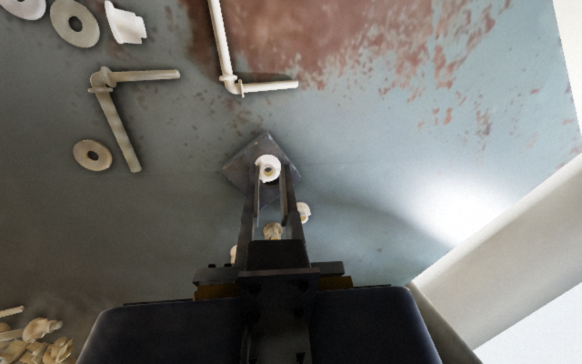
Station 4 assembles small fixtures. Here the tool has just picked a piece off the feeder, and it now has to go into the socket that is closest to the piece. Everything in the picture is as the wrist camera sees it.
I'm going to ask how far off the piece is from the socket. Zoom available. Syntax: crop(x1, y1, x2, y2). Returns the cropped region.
crop(210, 110, 310, 210)
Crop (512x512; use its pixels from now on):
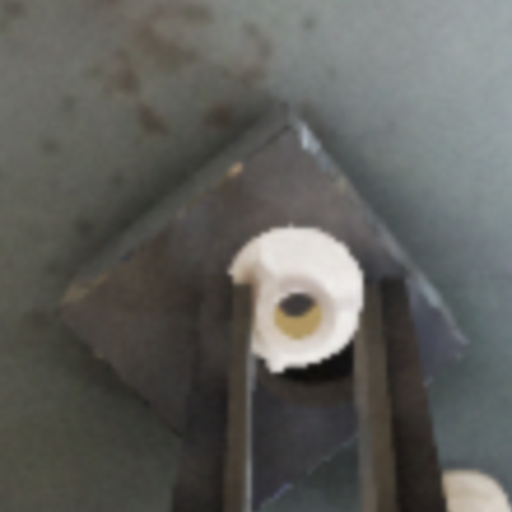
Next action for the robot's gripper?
Tilt the piece's back end 7° away from the viewer, pivoting on its leading end. Move the piece 3 mm to the right and 11 mm away from the viewer. Then push it straight in.
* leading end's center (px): [295, 295]
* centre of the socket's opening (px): [319, 339]
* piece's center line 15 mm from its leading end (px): [297, 312]
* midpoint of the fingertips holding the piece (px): [305, 317]
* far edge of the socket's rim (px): [328, 407]
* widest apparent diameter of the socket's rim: 151 px
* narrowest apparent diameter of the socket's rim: 140 px
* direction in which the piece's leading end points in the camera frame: [-0.14, -0.25, 0.96]
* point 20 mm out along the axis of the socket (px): [326, 381]
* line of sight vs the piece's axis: 11°
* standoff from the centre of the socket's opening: 5 mm
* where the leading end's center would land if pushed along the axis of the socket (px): [294, 286]
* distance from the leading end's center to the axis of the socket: 11 mm
